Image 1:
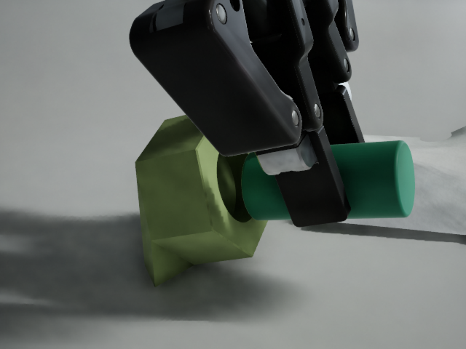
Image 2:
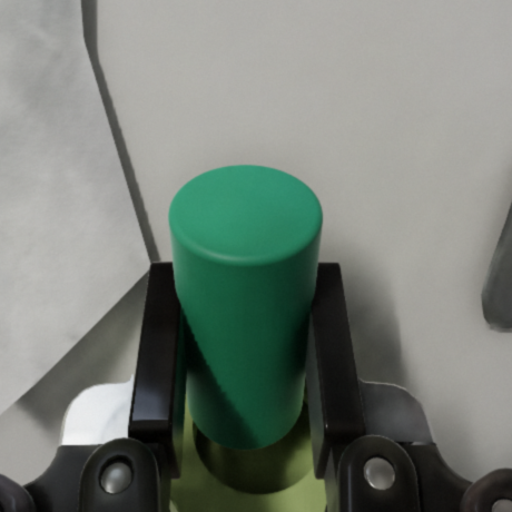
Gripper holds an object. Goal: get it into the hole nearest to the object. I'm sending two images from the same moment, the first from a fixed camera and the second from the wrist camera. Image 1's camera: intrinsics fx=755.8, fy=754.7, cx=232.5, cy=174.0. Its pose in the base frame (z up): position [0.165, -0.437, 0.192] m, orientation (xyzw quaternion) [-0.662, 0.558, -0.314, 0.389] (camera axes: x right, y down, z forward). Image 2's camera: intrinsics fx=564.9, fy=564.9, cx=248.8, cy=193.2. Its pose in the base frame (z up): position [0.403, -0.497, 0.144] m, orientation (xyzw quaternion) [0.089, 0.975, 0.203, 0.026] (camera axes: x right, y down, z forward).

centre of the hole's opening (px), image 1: (238, 181)
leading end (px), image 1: (255, 185)
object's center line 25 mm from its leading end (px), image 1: (313, 182)
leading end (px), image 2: (245, 396)
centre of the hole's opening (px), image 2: (258, 422)
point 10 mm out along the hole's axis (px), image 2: (258, 405)
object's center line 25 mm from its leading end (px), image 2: (245, 332)
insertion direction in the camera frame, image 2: [0.01, 0.71, 0.71]
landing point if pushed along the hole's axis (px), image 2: (245, 405)
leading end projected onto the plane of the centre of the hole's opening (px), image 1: (245, 186)
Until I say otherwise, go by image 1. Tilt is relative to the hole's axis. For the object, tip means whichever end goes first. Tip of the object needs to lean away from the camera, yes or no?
Yes
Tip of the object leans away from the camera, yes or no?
No
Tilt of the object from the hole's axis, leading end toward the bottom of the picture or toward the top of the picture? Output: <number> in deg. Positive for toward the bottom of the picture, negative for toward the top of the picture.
-7
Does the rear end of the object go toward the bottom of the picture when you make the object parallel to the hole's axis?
no
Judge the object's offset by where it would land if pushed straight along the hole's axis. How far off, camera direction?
5.0 mm too far from the camera.
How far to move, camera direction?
5.0 mm toward the camera.
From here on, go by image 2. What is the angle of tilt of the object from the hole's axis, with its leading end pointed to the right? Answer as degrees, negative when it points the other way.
-1
